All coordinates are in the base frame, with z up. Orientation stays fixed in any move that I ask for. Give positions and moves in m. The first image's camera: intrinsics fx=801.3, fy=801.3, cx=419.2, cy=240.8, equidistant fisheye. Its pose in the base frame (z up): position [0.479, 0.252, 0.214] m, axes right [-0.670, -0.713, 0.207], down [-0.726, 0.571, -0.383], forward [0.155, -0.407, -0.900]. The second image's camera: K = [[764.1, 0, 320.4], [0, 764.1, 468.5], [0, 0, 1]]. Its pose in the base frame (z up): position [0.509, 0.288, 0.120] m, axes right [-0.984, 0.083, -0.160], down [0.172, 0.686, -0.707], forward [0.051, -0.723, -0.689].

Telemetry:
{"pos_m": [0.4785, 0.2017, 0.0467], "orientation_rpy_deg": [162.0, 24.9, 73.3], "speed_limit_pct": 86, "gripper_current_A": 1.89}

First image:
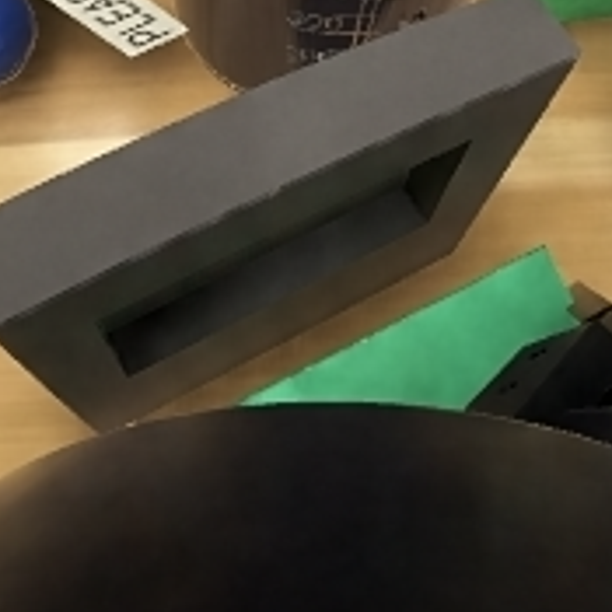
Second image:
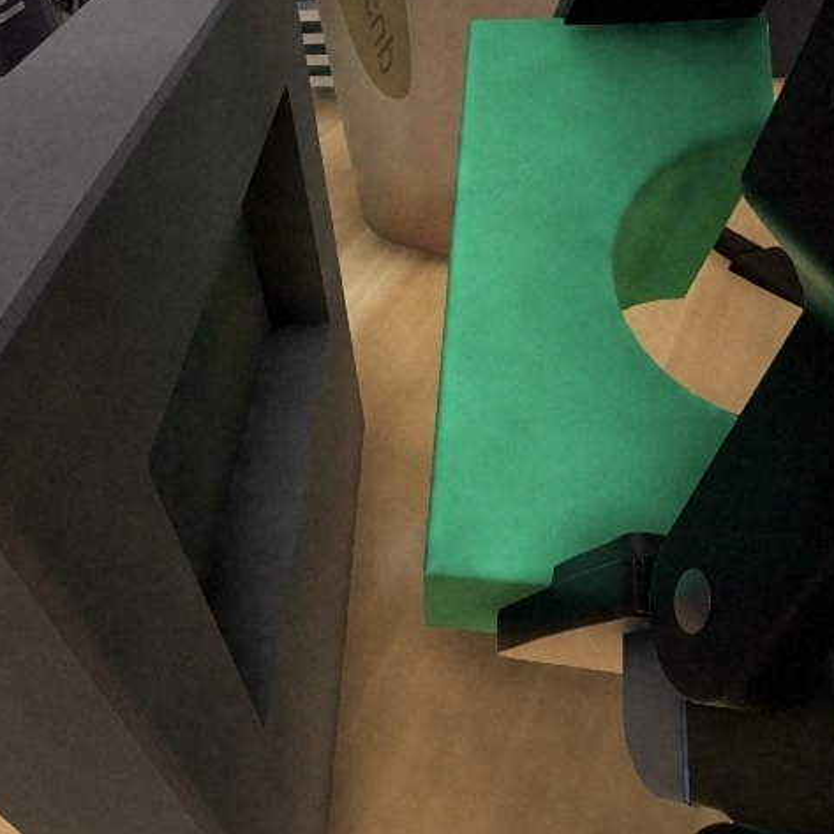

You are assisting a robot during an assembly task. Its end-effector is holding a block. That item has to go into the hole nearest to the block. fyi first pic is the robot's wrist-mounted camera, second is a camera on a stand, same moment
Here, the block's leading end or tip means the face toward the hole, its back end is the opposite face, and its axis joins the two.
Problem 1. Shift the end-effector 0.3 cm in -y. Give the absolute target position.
[0.4785, 0.1987, 0.0467]
